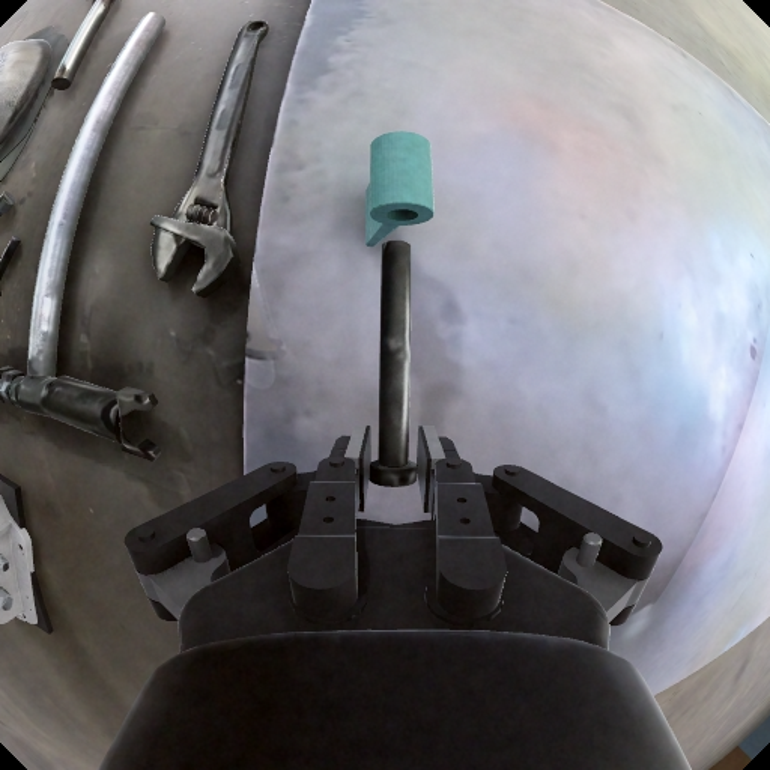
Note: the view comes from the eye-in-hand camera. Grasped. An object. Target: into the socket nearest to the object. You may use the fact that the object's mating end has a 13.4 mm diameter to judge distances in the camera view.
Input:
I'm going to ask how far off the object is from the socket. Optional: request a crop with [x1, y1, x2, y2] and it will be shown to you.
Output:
[310, 140, 520, 350]
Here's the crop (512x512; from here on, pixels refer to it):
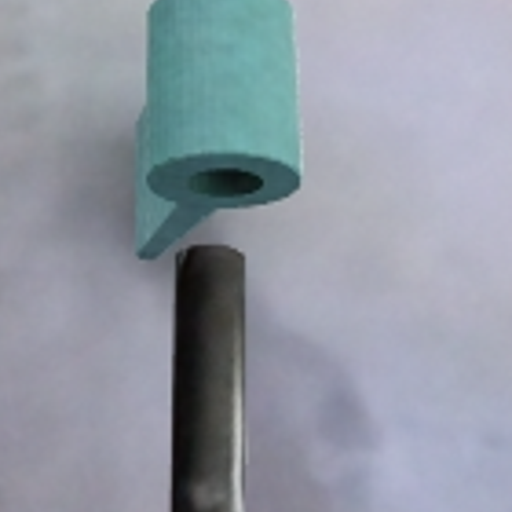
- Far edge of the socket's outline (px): (224, 196)
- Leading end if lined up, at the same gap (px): (225, 258)
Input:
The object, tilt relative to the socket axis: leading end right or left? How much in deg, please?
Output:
1° right
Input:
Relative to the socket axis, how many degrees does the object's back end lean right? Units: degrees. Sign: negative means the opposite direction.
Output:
-1
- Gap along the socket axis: 15.5 mm
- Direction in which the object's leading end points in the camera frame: [0.01, -1.00, -0.03]
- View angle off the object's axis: 69°
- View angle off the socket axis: 69°
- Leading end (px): (210, 255)
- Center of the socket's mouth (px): (224, 183)
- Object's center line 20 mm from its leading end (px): (209, 357)
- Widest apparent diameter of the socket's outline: 79 px
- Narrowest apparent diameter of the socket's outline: 28 px
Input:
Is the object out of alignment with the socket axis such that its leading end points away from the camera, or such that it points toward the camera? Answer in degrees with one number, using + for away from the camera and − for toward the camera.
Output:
4
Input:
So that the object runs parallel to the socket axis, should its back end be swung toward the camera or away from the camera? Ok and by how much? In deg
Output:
4° away
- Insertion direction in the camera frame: [-0.01, -1.00, -0.09]
